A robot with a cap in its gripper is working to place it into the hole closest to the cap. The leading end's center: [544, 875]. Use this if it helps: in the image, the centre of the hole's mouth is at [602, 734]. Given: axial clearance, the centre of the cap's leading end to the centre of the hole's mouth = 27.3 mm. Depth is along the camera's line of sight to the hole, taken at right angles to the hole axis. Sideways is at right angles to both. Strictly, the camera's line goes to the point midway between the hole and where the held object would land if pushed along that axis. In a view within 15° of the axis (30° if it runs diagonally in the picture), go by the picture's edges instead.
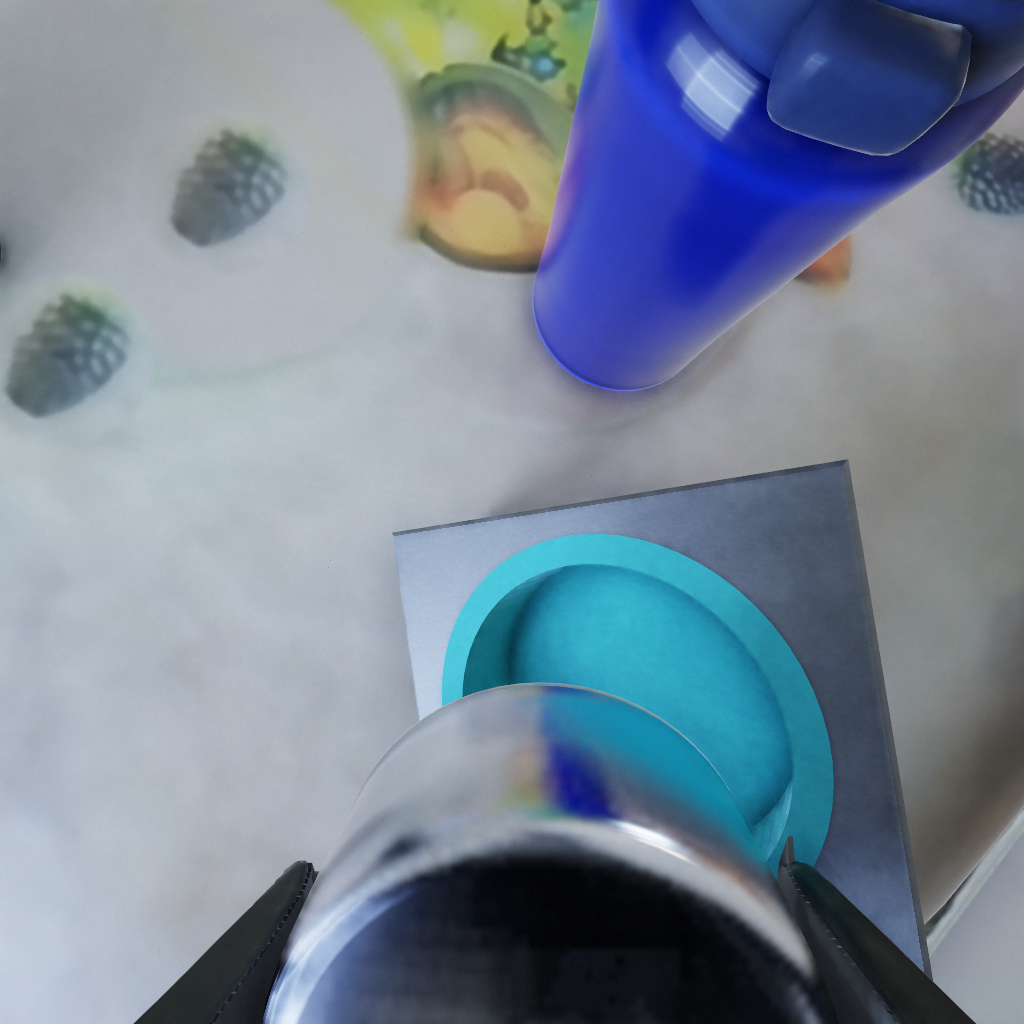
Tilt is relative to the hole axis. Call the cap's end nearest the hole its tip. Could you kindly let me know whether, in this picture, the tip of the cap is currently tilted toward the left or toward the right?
The tip is tilted toward the left.

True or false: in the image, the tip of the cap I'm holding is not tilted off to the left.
False

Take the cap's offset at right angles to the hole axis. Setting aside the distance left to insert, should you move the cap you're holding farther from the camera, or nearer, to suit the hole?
Nearer

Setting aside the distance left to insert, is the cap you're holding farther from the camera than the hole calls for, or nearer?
Farther

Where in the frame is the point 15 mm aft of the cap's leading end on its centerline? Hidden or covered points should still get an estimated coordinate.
[544, 949]

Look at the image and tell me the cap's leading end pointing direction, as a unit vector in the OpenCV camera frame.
[0.05, -0.07, 1.00]

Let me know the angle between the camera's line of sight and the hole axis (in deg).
32

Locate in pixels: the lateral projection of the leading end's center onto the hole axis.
[543, 796]

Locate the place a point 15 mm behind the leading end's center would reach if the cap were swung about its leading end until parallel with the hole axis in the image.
[498, 936]

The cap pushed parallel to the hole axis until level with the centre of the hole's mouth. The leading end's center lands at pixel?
[602, 798]
